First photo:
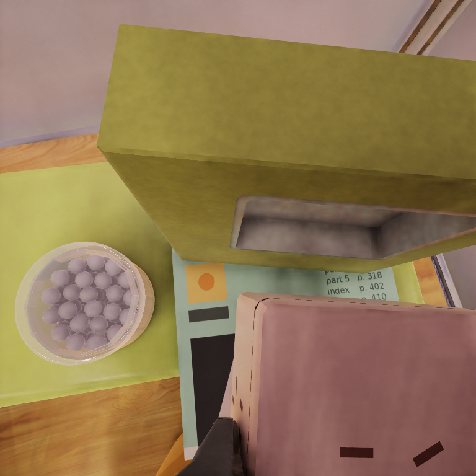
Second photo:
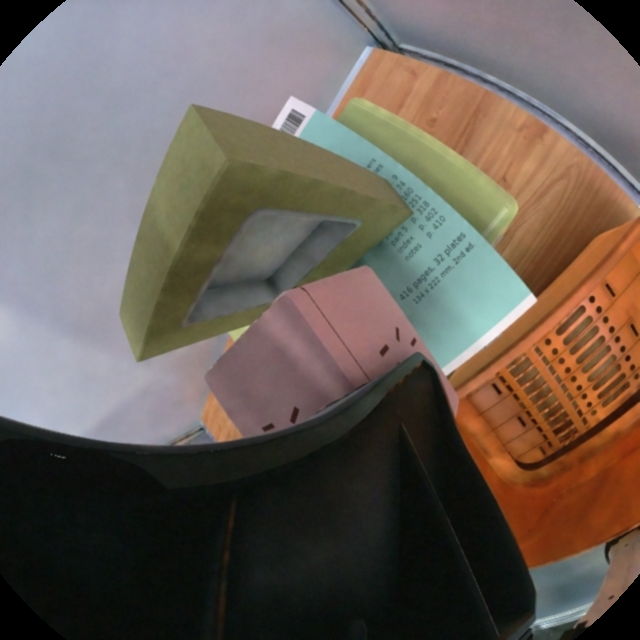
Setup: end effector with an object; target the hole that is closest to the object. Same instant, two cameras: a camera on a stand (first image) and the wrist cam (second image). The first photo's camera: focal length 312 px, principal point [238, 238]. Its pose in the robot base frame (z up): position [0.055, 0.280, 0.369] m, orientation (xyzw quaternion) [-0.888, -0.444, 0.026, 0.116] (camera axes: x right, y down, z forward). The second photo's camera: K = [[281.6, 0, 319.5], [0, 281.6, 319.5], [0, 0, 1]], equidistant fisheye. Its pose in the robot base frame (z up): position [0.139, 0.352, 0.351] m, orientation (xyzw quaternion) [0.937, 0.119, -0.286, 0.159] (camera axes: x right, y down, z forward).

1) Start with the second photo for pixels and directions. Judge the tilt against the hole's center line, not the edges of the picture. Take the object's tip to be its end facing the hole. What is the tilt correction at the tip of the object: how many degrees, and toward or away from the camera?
3° away from the camera
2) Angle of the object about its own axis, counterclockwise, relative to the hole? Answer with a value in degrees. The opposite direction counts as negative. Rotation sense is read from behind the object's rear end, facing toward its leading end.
-2
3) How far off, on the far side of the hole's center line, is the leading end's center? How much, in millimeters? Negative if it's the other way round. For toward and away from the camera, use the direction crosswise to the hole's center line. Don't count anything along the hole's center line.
-5.8
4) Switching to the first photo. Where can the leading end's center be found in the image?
[342, 299]
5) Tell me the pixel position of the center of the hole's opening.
[332, 237]
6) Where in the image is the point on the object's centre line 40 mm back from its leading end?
[340, 441]
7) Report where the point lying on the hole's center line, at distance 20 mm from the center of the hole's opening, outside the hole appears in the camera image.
[332, 296]
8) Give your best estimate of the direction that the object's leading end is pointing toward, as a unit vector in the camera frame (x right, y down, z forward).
[0.06, -0.99, 0.15]
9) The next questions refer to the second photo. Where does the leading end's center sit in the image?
[284, 317]
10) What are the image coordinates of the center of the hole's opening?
[271, 271]
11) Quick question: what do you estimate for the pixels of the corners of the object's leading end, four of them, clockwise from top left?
[283, 287], [367, 262], [285, 331], [200, 376]
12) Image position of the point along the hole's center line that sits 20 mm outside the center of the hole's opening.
[295, 310]
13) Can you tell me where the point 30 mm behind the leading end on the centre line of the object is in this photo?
[330, 381]
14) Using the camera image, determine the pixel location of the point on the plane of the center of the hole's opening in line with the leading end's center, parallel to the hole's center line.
[258, 273]
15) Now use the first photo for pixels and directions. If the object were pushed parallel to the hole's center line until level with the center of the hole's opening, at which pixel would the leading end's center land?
[341, 232]
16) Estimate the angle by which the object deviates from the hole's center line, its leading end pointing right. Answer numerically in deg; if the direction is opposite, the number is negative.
1
